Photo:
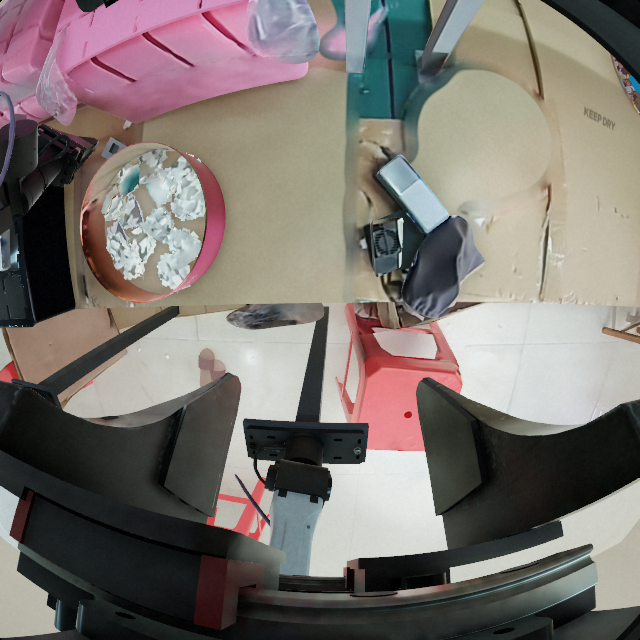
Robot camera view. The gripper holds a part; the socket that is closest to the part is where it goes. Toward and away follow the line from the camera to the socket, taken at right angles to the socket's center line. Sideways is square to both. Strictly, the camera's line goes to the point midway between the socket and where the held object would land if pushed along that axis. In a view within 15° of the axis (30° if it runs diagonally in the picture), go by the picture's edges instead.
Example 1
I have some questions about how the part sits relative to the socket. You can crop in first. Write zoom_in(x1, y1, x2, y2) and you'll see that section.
zoom_in(60, 100, 160, 200)
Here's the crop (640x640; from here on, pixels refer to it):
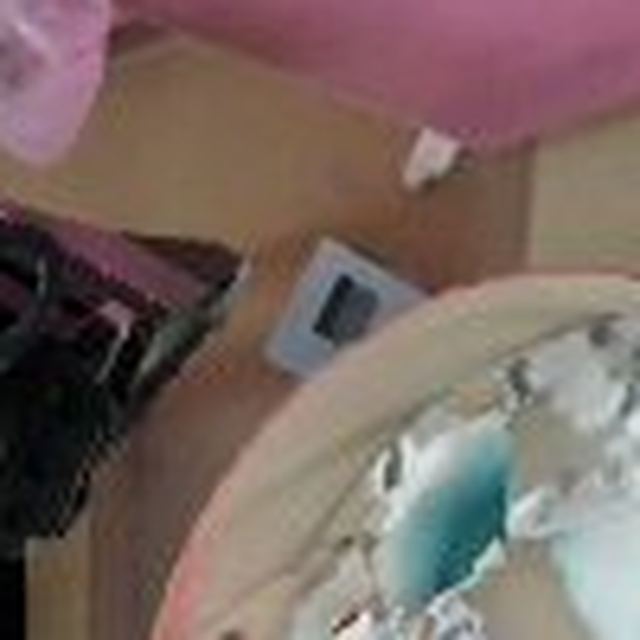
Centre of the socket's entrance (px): (346, 314)
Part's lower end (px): (216, 288)
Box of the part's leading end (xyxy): [182, 244, 252, 331]
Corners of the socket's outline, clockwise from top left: (340, 272), (383, 298), (353, 356), (311, 330)
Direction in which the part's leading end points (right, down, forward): [0.06, -0.30, 0.95]
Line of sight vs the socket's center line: 42.9 degrees
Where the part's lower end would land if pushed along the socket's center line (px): (338, 318)

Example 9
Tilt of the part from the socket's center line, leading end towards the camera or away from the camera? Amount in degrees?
Hard to tell from this view: somewhere between 17.0 degrees towards and 16.0 degrees away. I'd look again from closer, or from another side.

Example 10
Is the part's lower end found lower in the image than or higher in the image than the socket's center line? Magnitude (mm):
2.1 mm lower

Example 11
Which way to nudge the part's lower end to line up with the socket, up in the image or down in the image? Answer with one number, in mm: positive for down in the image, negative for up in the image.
-2.1

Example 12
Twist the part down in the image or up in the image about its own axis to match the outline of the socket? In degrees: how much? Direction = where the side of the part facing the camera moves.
Unclear from this view: probably between 4.0 degrees up and 27.0 degrees down. I'd look again from closer, or from another side.

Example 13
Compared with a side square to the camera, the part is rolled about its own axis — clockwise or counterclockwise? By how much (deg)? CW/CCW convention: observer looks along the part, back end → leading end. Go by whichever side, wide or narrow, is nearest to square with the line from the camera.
Unclear from this view: probably between 18.0 degrees clockwise and 13.0 degrees counterclockwise. A closer look or another angle would help.

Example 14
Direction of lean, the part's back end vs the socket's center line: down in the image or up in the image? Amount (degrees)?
Hard to tell from this view: probably between 11.0 degrees up and 22.0 degrees down. I'd look again from closer, or from another side.

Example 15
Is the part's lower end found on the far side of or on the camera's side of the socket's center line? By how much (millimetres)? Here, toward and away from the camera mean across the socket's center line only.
Hard to tell from this view: probably between 1.0 mm to the camera's side and 12.0 mm to the far side. A closer look or another angle would help.
